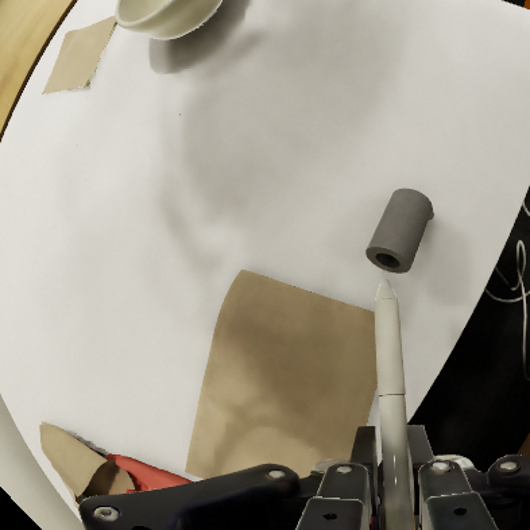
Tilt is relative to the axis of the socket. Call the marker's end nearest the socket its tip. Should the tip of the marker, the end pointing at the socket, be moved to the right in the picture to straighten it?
Yes
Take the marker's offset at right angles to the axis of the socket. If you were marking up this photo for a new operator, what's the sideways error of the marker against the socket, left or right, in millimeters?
Right, 2 mm
